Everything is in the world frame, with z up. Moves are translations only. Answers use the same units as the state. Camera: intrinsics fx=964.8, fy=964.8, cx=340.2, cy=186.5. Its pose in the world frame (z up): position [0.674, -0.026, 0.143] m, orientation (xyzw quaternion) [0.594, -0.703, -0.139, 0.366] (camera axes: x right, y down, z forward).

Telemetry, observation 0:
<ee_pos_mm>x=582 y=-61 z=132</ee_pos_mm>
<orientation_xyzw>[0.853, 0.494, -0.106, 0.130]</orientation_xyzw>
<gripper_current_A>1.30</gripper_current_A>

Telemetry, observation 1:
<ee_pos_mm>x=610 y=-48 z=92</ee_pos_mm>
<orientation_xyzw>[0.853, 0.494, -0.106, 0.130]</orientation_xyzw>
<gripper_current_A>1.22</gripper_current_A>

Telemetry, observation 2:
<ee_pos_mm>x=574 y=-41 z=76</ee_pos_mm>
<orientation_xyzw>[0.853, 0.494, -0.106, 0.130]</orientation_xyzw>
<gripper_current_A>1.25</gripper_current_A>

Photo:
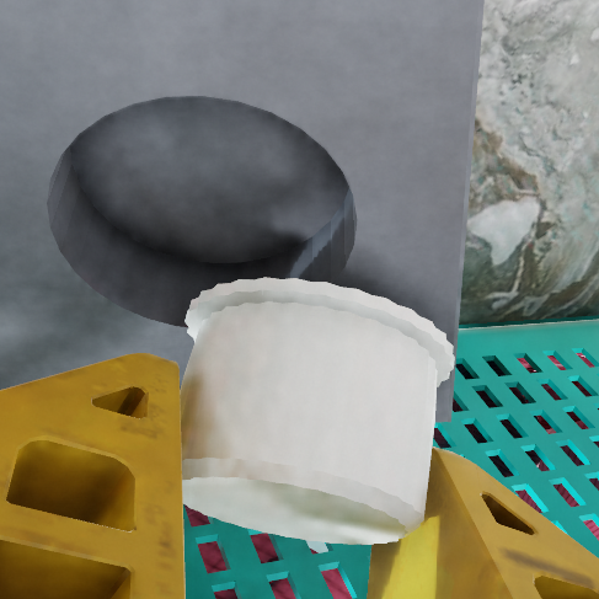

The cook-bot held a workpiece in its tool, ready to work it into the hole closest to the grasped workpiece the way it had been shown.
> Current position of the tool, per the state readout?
x=574 y=-41 z=76
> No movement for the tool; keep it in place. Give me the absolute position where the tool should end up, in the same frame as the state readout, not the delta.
x=574 y=-41 z=76
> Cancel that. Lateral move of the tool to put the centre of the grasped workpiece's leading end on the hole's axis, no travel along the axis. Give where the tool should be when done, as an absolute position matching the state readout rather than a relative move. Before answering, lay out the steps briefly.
Now at x=574 y=-41 z=76
Move by x=13 y=12 z=-5
x: 574 + 13 = 587
y: -41 + 12 = -29
z: 76 - 5 = 71
So: x=587 y=-29 z=71
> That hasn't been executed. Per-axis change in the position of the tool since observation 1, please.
x=-36 y=7 z=-16
